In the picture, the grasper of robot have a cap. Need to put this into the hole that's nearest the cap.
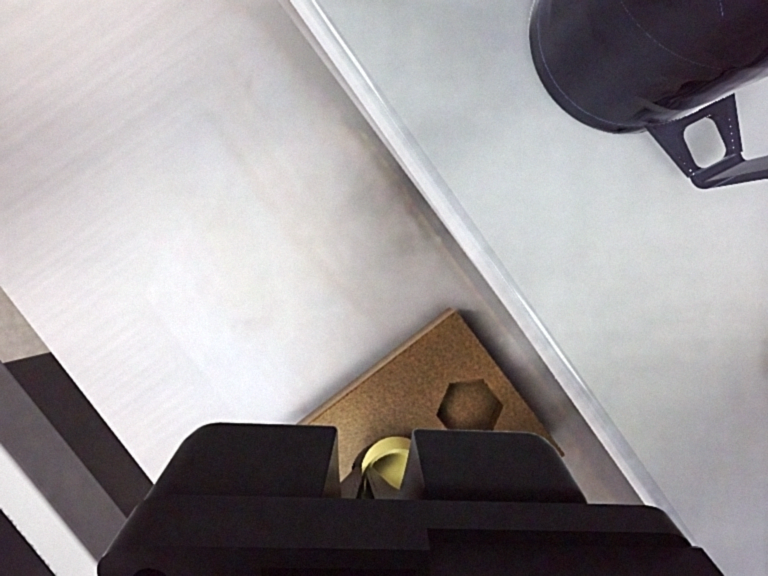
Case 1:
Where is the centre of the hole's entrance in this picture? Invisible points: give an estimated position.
(385, 474)
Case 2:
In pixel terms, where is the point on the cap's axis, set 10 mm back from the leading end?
(397, 482)
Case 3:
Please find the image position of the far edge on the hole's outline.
(389, 508)
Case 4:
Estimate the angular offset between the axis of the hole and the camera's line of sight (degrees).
30°
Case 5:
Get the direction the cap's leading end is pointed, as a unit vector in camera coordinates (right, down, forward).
[-0.03, 0.01, 1.00]
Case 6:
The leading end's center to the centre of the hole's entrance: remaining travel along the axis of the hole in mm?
9 mm
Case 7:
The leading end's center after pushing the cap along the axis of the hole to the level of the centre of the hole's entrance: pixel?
(394, 459)
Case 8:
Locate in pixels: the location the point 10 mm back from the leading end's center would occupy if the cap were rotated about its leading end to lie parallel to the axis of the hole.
(397, 483)
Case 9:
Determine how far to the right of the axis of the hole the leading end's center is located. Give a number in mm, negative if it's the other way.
5
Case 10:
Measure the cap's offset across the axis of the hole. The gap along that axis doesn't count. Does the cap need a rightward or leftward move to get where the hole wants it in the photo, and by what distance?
Leftward, 5 mm
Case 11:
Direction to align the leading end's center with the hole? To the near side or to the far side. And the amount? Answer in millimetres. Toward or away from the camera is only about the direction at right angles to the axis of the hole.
far side, 7 mm
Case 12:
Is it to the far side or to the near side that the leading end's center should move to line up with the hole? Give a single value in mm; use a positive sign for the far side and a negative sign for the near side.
7
